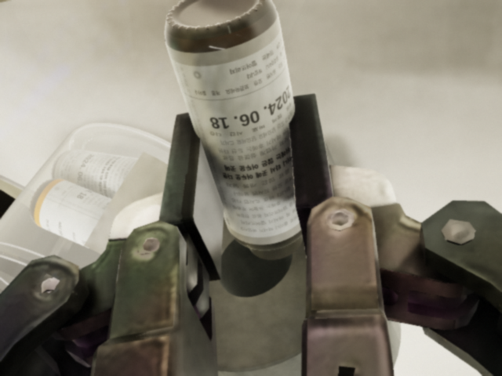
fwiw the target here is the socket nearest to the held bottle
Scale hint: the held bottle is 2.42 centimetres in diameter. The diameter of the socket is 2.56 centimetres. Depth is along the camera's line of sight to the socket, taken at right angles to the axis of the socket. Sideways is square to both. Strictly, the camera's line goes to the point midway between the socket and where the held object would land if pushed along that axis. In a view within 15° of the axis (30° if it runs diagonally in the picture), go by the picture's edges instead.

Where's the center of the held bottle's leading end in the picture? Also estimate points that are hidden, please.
(275,238)
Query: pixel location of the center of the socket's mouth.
(254,260)
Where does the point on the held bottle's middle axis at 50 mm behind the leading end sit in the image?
(237,90)
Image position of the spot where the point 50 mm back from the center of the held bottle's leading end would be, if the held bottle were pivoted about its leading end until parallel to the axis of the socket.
(194,113)
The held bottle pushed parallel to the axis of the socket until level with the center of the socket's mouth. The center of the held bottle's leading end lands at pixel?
(289,260)
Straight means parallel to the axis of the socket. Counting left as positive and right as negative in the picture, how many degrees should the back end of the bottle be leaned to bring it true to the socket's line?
12.6°
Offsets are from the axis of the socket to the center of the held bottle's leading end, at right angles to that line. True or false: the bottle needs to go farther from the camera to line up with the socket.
True
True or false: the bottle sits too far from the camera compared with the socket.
False
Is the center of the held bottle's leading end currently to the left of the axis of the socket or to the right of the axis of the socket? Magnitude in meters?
right, 0.0090 m
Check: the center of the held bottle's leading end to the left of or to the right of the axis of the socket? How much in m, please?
right, 0.0090 m
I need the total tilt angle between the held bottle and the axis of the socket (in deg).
12.6°
